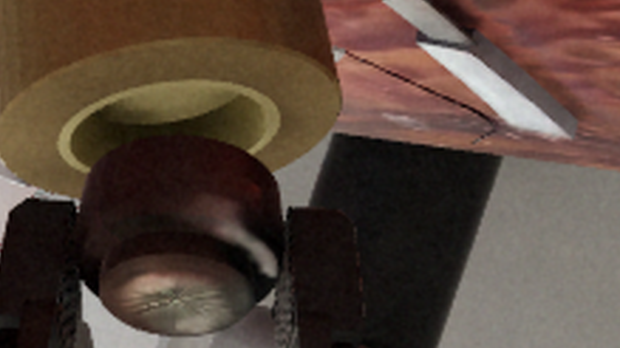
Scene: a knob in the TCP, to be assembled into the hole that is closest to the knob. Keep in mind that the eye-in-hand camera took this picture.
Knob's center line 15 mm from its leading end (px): (176, 287)
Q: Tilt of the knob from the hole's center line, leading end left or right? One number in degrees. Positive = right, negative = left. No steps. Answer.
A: +9
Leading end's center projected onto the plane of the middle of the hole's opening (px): (170, 123)
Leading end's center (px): (181, 199)
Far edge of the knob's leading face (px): (184, 254)
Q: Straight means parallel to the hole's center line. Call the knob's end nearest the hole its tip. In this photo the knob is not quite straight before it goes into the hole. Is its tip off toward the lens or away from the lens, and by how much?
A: Away from the lens, 16°
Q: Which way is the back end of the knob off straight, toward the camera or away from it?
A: Toward the camera, by 16°.
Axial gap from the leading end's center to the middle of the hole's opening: 13 mm
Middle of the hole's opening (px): (169, 137)
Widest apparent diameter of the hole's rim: 200 px
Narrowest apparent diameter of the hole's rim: 88 px
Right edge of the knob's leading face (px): (281, 198)
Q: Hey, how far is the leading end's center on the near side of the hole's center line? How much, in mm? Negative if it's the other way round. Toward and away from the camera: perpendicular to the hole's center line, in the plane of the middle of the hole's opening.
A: +5
